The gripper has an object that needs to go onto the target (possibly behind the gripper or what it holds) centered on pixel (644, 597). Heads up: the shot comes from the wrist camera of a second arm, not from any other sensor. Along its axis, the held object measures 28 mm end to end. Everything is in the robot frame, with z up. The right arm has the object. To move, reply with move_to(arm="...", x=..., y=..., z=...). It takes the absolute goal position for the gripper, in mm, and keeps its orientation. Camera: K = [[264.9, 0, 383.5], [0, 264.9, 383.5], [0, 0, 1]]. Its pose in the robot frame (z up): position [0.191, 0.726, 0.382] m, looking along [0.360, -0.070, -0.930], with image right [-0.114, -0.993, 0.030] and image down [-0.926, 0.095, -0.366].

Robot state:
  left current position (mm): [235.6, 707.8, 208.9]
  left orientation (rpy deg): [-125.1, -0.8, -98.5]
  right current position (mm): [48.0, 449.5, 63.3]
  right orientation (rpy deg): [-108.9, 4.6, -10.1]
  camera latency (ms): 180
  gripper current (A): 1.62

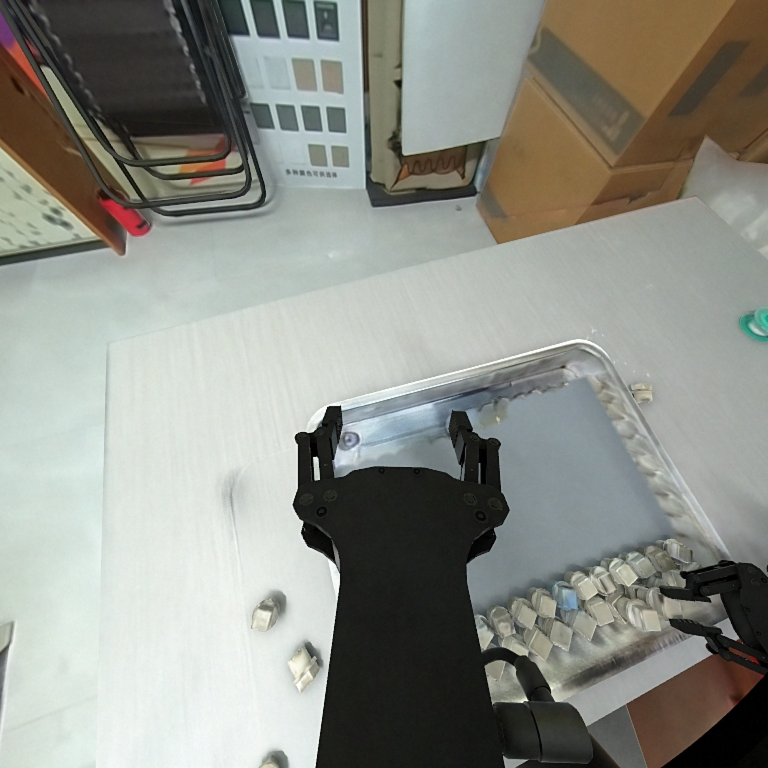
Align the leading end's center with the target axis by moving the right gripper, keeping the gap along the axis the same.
move_to(arm="right", x=47.0, y=447.4, z=63.3)
